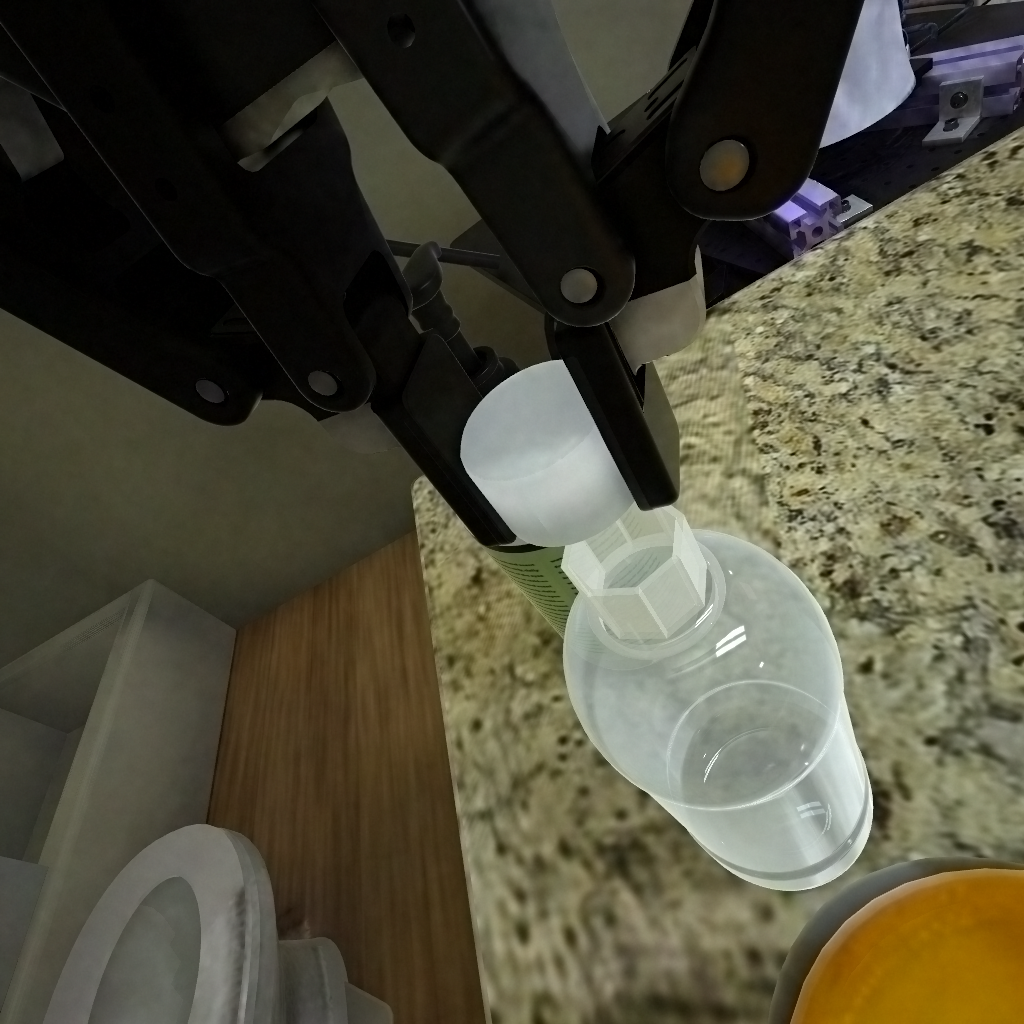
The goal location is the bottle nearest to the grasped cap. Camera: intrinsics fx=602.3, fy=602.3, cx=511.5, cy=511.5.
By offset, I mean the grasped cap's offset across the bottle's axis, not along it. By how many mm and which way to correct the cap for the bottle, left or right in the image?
2 mm right
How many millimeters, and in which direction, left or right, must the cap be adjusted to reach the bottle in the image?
2 mm, right
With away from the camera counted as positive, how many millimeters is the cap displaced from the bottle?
13 mm
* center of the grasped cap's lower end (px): (572, 483)
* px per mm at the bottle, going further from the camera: 4.3
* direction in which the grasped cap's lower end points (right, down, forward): [0.47, 0.59, 0.66]
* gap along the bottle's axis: 6 mm
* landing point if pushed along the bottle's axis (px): (585, 504)
